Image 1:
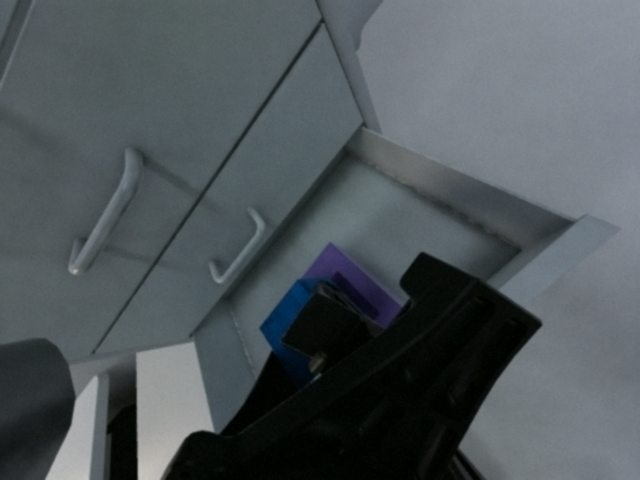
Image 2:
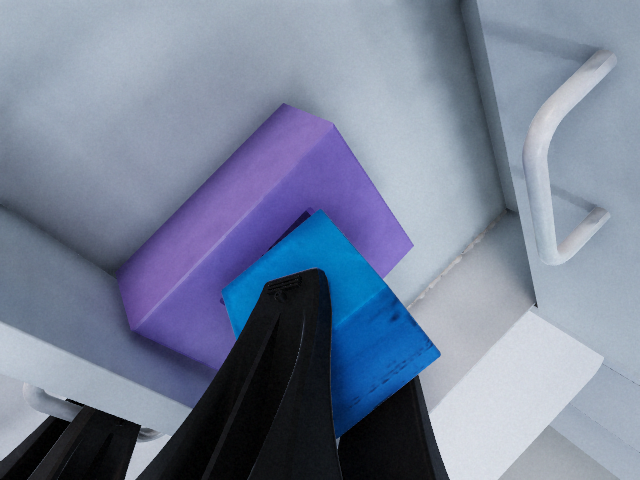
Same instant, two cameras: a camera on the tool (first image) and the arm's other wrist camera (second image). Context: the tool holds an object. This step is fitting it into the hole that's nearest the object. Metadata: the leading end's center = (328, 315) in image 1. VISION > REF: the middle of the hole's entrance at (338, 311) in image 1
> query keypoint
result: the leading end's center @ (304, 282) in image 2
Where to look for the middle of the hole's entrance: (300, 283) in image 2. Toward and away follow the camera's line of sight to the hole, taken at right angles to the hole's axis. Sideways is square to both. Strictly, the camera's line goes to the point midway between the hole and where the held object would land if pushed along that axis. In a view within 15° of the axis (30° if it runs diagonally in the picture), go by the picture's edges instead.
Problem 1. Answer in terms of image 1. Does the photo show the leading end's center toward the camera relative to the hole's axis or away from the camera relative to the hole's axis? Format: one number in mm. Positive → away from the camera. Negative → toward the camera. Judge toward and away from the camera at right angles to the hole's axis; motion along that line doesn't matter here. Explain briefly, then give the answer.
Image 1: leading end at (328, 315), hole at (338, 311)
Image 2: leading end at (304, 282), hole at (300, 283)
Let g be the gap along the axis, d the offset away from image 1's camera, and s the offset downward in image 1
s ≈ 1.8 mm
In image 1 it looks 8.9 mm out along the axis: 0.43 g + 0.9 d - 0.01 s = 8.9
In image 2 it looks 0.7 mm out along the axis: 0.7 g - 0.62 d - 0.36 s = 0.7
Solving: g = 7.5 mm, d = 6.3 mm
=> 6.3
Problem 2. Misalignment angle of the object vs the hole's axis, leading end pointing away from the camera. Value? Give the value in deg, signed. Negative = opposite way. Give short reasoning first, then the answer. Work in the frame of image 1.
Leading end at (328, 315)
10 mm back along its center line: (324, 318)
If it were straight, that would be at (323, 316)
The difference has a component of 0.5 px toward the camera
At about 1.07 px/mm, that's 0.5 / 1.07 = 0.5 mm
Its back end leans asin(0.5 / 10) = 3° that way, so its leading end points away from the camera
=> 3
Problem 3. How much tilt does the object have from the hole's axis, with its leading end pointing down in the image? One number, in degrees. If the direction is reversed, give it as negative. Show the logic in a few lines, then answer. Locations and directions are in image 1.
Leading end at (328, 315)
10 mm back along its center line: (324, 318)
If it were straight, that would be at (323, 316)
The difference has a component of 2.0 px down in the image
At about 1.33 px/mm, that's 2.0 / 1.33 = 1.5 mm
Its back end leans asin(1.5 / 10) = 9° that way, so its leading end points up in the image
=> -9
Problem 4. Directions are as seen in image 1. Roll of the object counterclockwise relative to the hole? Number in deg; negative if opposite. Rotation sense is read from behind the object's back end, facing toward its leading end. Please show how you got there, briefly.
Across its leading end, its midline runs from (310, 294) to (349, 339)
Matched to the hole, that would run from (310, 295) to (349, 338)
So it's rolled about 2° clockwise
=> -2
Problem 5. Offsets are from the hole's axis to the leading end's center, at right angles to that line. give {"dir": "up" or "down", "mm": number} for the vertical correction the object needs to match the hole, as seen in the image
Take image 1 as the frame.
{"dir": "up", "mm": 1.8}
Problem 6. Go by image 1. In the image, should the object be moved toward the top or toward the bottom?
Top
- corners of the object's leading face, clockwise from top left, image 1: (327, 275), (368, 318), (330, 358), (295, 313)
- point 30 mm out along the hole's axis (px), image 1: (321, 314)
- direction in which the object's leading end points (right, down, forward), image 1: [0.44, 0.12, 0.89]
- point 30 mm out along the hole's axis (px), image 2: (338, 325)
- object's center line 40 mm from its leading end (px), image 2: (347, 354)
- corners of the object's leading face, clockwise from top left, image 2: (218, 290), (319, 206), (375, 275), (291, 344)
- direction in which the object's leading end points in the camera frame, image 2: [-0.38, -0.51, 0.77]
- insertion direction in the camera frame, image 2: [-0.52, -0.43, 0.74]
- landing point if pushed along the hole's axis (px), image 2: (295, 273)
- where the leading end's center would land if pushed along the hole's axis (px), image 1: (332, 314)
